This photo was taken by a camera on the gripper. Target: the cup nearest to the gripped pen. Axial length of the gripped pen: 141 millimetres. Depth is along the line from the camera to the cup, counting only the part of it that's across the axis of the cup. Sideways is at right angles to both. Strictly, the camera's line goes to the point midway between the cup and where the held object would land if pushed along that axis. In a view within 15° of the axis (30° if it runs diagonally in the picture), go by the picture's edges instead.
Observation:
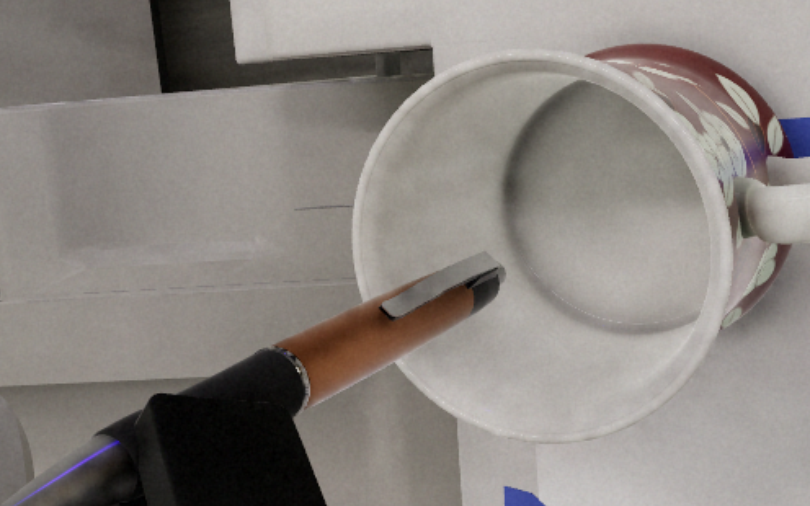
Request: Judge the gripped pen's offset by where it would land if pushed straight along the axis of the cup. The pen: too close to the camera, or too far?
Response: Too far

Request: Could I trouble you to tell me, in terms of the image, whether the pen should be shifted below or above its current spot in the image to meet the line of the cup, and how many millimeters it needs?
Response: Above, 1.2 mm
